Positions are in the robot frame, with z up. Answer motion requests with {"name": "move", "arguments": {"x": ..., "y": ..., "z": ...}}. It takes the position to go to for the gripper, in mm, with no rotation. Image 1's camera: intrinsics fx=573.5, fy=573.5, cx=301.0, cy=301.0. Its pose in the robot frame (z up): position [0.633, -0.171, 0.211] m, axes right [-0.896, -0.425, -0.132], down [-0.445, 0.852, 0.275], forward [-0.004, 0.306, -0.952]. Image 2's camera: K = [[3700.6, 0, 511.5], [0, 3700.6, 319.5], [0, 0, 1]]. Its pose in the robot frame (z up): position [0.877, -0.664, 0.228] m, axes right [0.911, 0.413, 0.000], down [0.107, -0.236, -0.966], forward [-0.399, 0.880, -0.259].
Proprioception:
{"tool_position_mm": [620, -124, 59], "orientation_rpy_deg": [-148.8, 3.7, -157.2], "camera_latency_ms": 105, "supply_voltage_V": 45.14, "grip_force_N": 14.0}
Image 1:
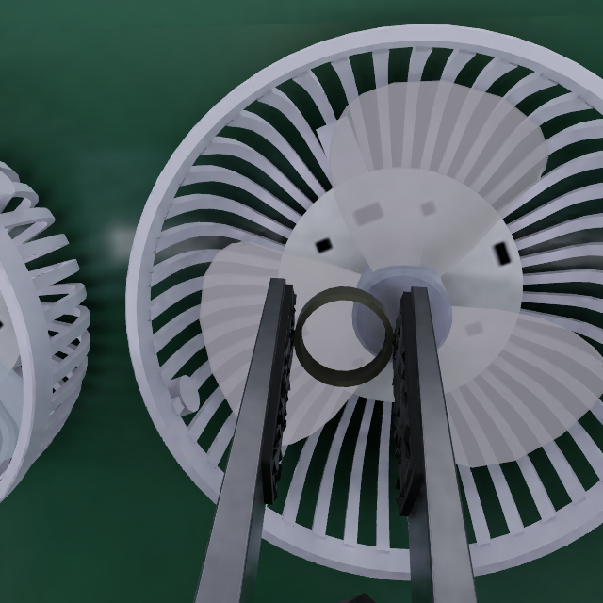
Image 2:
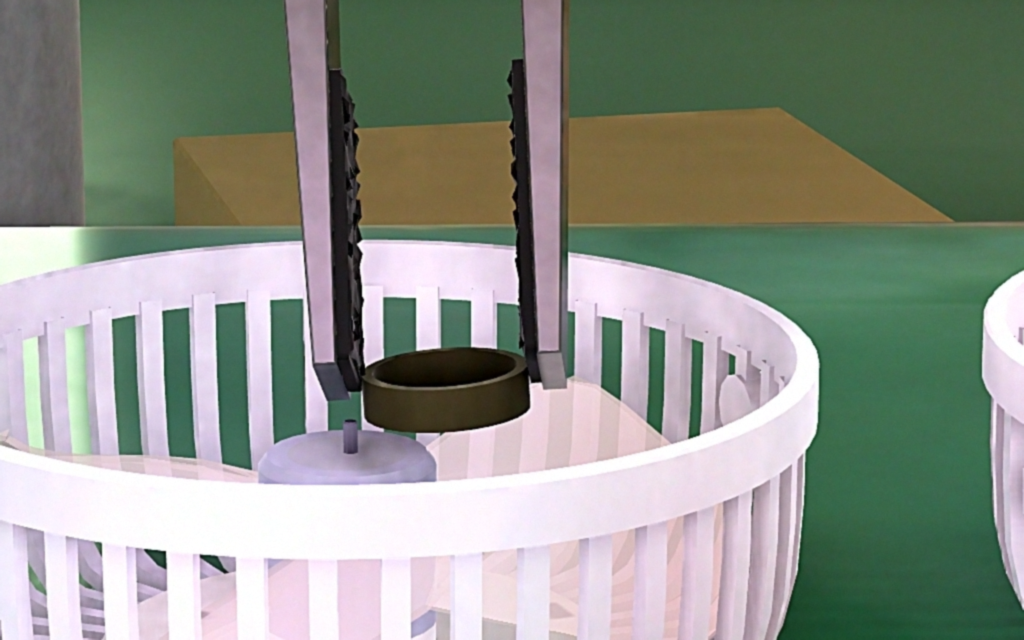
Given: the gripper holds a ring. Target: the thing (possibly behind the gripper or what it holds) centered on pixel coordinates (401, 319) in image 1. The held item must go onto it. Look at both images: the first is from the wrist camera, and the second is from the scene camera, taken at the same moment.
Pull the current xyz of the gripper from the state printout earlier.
[620, -124, 59]
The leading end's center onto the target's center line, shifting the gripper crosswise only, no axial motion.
{"name": "move", "arguments": {"x": 606, "y": -134, "z": 59}}
